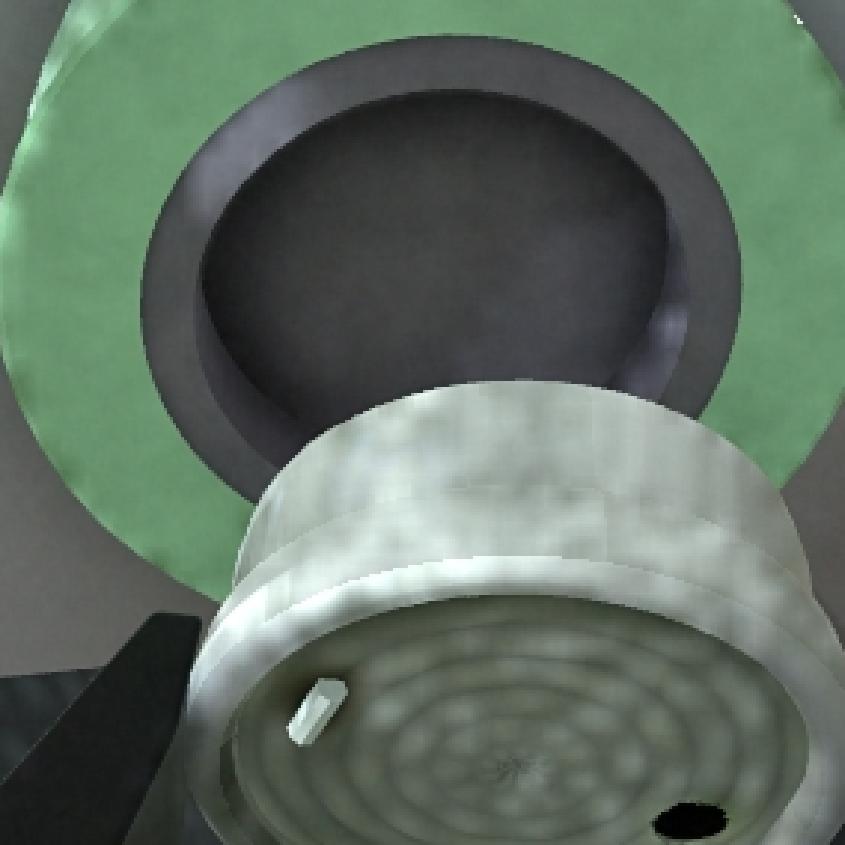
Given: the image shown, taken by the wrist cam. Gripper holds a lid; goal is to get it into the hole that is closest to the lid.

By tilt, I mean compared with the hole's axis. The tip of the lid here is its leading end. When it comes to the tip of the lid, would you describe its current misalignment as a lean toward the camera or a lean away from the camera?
Toward

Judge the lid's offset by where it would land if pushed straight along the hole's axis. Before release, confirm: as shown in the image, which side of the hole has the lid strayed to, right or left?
Right

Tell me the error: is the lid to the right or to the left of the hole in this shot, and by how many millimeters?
To the right, 3.1 millimeters

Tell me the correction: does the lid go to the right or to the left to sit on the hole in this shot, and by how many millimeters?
To the left, 3.1 millimeters

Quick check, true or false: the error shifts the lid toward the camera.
False

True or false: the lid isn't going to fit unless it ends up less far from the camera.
True

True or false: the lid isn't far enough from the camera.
False

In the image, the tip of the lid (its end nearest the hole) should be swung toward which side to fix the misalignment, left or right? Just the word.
left

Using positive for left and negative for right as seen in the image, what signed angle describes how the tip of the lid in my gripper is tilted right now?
-7°

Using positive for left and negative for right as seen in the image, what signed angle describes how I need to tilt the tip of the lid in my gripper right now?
7°
